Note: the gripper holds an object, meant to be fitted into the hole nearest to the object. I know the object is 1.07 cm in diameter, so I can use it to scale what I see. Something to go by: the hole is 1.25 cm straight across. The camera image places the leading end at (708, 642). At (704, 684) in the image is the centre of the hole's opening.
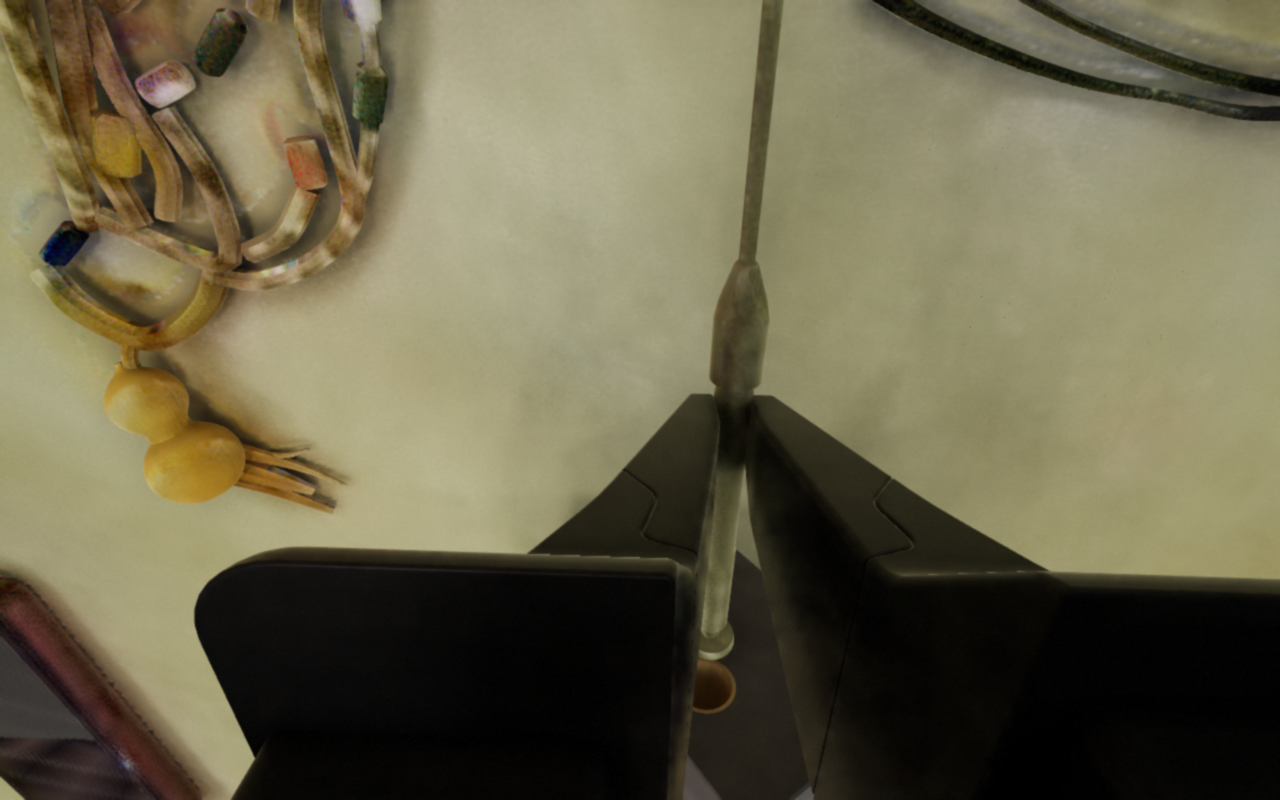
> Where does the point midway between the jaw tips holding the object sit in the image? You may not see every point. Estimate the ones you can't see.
(723, 423)
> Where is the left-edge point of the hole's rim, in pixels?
(677, 680)
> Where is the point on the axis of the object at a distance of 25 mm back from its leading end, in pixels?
(716, 567)
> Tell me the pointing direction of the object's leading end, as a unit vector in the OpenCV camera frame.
[0.00, 0.82, 0.57]
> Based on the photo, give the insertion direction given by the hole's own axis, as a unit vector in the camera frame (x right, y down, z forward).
[0.00, 0.86, 0.50]
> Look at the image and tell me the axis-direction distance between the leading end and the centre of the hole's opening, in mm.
12.5 mm
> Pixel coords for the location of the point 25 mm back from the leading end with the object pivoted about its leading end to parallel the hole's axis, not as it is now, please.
(716, 559)
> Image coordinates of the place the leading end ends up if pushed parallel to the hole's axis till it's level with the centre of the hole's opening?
(705, 678)
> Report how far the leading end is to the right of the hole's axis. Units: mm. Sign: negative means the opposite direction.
0.1
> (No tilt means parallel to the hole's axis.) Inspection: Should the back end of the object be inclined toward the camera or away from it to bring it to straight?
The back end should be inclined 5° away from the camera.
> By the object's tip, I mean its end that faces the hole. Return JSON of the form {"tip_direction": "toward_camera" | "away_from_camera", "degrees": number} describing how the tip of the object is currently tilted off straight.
{"tip_direction": "away_from_camera", "degrees": 5}
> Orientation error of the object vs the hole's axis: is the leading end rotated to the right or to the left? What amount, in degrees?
0°
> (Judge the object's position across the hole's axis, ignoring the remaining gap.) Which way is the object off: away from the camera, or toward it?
away
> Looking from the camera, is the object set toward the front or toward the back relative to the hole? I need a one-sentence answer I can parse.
It is set toward the back.
